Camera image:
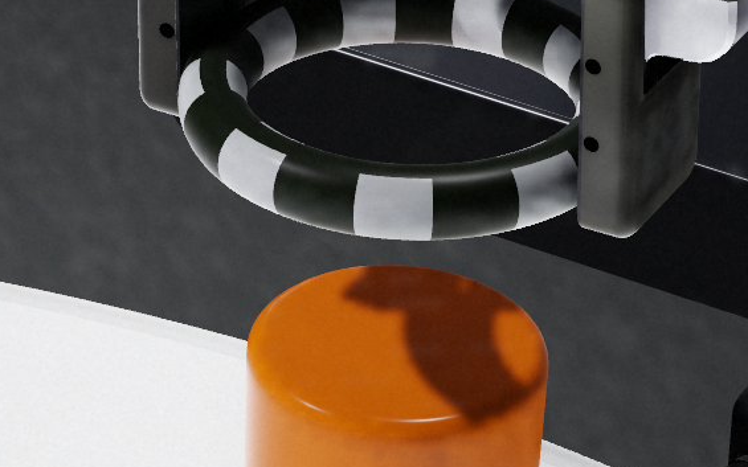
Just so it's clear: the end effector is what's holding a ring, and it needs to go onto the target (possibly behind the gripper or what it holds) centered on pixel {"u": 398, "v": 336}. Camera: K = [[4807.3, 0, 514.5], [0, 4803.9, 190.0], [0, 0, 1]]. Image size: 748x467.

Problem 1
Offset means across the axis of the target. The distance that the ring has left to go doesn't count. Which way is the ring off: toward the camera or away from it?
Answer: Toward the camera, 2.0 mm.

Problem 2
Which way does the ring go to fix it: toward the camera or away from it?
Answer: Away from the camera, 2.0 mm.

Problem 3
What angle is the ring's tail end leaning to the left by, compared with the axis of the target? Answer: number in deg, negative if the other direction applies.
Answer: 1

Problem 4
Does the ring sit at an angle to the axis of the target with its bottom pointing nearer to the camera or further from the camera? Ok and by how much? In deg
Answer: Nearer, 2°

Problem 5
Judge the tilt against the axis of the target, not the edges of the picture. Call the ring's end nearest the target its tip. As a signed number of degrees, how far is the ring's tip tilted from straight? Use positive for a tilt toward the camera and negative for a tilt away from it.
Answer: +2°
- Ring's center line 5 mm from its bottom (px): (411,100)
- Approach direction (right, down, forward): [-0.06, 0.85, 0.53]
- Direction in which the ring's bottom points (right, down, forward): [-0.04, 0.86, 0.50]
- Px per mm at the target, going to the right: 7.5
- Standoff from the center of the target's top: 32.8 mm
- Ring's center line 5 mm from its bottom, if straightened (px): (412,100)
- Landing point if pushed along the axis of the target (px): (398,344)
